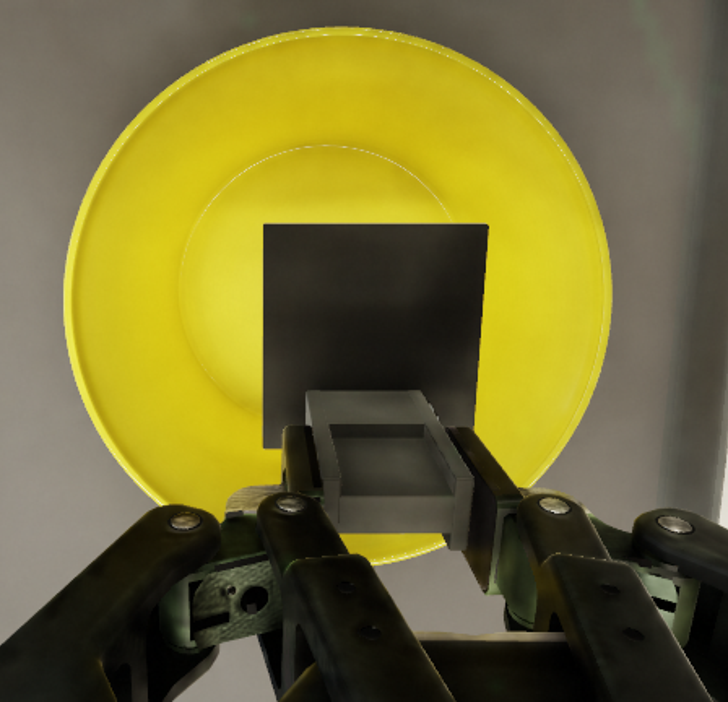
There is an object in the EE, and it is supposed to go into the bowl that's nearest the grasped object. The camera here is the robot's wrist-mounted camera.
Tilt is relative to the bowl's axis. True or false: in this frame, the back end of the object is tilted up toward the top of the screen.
False

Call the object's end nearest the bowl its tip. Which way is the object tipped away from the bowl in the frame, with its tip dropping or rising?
rising

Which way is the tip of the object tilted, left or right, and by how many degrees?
Left, 3 degrees

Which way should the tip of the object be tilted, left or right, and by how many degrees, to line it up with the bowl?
Right, 3 degrees

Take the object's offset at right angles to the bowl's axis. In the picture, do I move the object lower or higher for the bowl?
Move it lower in the picture.

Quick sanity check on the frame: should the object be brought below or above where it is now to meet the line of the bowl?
Below

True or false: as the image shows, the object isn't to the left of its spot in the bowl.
True
